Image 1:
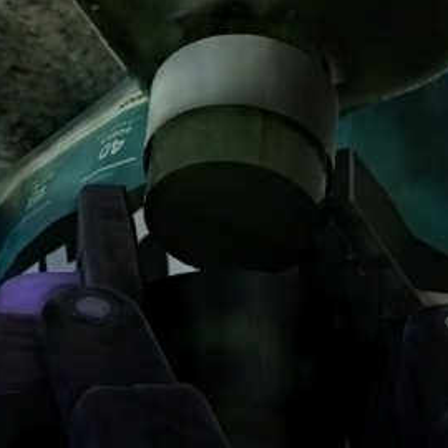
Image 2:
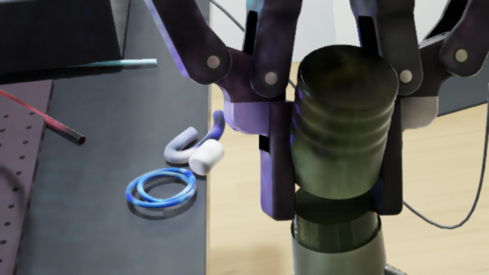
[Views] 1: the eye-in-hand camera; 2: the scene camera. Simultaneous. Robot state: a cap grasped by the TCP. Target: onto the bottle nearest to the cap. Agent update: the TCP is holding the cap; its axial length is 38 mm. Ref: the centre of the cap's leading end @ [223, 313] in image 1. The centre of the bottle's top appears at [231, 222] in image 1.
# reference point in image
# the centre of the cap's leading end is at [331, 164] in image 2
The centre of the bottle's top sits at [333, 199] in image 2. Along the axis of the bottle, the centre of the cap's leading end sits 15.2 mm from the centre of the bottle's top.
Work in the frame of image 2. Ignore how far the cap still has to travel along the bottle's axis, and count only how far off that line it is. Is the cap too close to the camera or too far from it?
Too close
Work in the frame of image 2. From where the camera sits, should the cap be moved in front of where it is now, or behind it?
behind
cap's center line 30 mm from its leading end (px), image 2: [345, 94]
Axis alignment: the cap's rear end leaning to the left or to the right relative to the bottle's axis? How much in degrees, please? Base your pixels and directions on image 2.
right, 12°
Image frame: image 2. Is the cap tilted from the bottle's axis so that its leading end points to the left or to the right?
left
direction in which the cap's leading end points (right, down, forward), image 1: [0.05, -0.81, 0.58]
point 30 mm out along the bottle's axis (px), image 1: [214, 395]
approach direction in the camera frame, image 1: [0.21, -0.65, 0.73]
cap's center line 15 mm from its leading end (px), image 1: [229, 418]
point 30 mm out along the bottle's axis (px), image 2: [325, 122]
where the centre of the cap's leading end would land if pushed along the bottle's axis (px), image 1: [231, 231]
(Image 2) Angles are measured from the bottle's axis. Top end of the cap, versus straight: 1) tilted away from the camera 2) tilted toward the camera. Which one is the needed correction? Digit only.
1
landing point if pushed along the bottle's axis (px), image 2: [335, 202]
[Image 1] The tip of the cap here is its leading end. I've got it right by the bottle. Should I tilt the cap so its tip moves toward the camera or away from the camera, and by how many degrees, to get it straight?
Tip away from the camera, 14°
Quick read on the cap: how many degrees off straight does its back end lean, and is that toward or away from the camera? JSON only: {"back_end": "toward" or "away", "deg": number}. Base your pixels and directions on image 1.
{"back_end": "away", "deg": 14}
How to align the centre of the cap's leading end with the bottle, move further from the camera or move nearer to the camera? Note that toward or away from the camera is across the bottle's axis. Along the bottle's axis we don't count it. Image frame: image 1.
nearer
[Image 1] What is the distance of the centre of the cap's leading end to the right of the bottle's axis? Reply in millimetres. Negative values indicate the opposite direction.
+0.1
